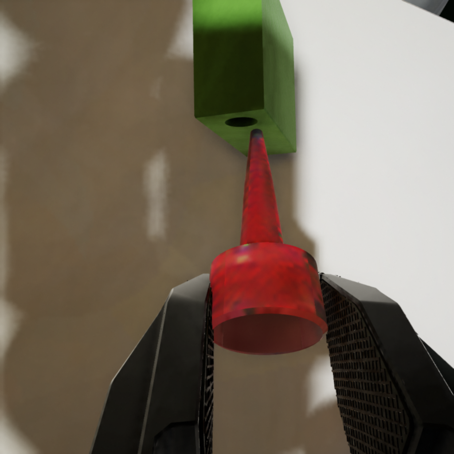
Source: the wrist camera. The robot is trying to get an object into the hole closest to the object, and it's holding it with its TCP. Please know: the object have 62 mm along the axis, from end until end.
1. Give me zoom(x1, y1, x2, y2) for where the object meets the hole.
zoom(200, 100, 350, 250)
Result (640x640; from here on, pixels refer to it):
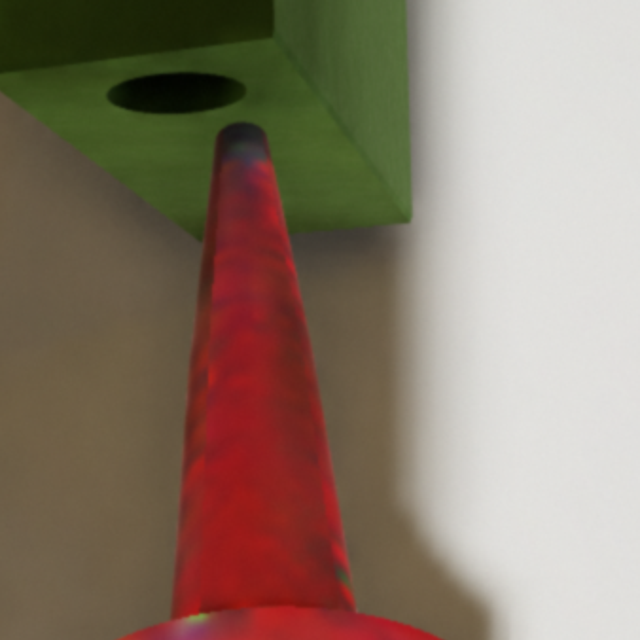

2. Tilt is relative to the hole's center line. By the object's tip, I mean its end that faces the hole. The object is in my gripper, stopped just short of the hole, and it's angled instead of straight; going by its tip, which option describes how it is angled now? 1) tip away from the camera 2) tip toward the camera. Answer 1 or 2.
1

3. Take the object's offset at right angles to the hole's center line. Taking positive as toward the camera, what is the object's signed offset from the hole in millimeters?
-2 mm

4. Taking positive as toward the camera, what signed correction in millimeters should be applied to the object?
+2 mm
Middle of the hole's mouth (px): (176, 94)
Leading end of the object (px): (240, 140)
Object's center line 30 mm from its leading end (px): (259, 497)
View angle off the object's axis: 44.3 degrees
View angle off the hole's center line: 72.6 degrees
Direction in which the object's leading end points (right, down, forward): [0.00, -0.84, 0.54]
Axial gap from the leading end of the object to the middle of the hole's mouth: 3 mm
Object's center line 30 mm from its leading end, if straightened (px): (251, 573)
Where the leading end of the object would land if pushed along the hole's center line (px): (240, 99)
